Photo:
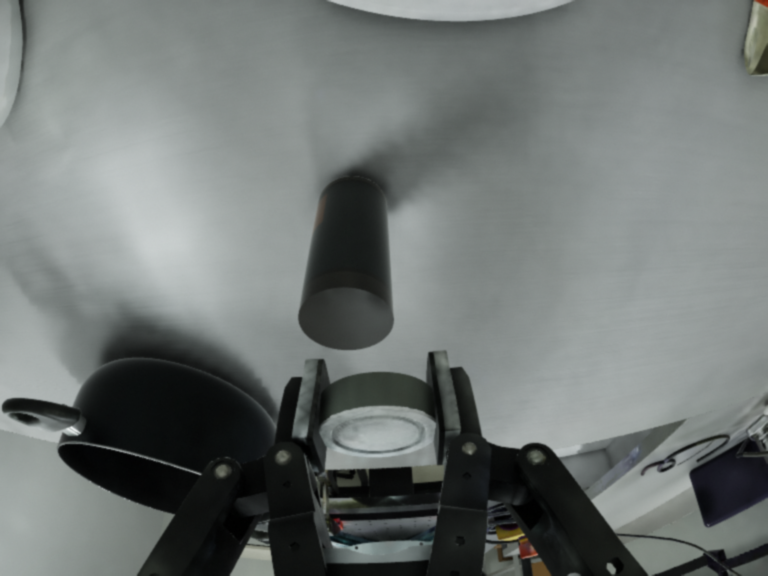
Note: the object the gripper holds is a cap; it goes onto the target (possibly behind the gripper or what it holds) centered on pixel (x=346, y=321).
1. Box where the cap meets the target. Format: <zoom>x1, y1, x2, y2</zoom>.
<zoom>220, 230, 520, 530</zoom>
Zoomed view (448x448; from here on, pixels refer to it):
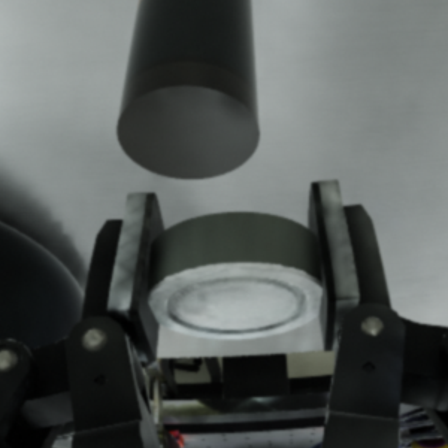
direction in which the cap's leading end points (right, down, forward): [-0.05, -0.71, 0.70]
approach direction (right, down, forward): [-0.03, -0.70, 0.71]
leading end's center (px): [234, 258]
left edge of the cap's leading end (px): [148, 257]
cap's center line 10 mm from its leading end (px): [236, 296]
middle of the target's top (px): [188, 137]
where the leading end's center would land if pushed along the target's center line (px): [232, 128]
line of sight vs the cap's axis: 61.6°

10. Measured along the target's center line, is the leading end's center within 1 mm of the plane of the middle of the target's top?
no

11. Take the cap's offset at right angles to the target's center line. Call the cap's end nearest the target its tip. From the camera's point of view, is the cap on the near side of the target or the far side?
The near side.

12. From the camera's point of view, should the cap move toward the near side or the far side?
Toward the far side.
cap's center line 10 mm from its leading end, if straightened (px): [235, 296]
